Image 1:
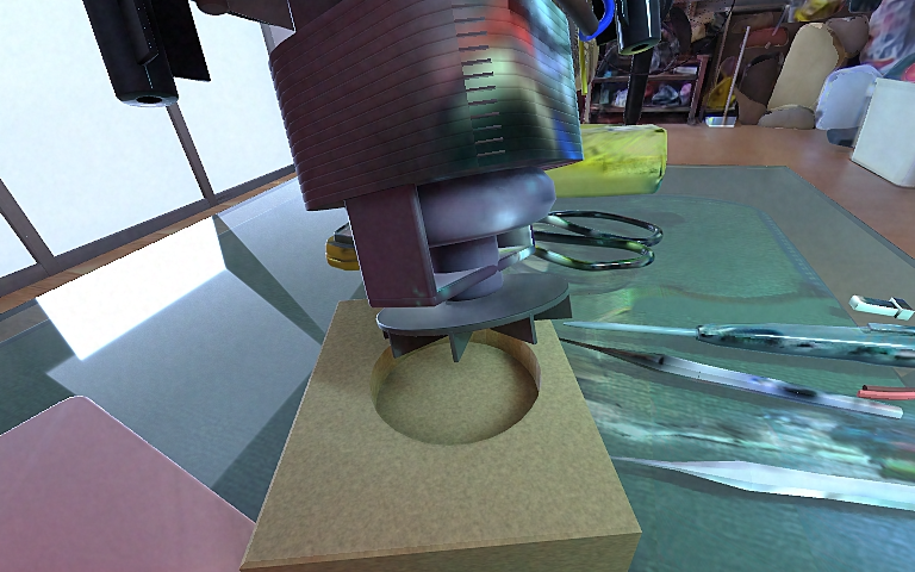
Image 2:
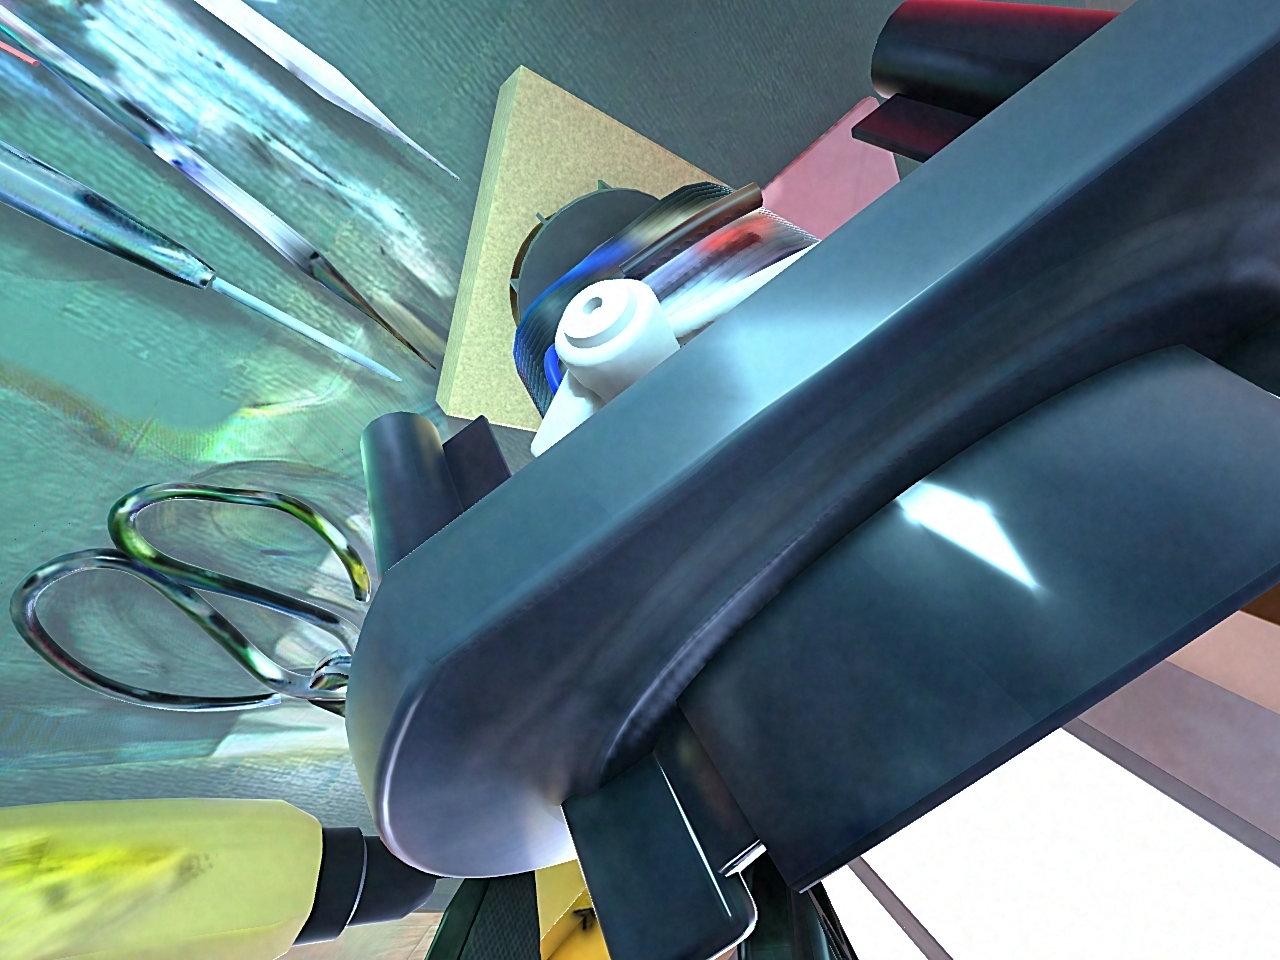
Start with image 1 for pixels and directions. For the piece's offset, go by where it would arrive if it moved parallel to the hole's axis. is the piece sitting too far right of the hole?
yes
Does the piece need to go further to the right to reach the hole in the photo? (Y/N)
N
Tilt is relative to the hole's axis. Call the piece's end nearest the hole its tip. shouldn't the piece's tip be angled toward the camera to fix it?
no
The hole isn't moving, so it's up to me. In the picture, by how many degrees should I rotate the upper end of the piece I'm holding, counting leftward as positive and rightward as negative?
-6.6°
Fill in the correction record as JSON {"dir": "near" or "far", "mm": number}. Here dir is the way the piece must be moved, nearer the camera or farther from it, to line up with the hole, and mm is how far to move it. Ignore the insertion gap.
{"dir": "far", "mm": 4}
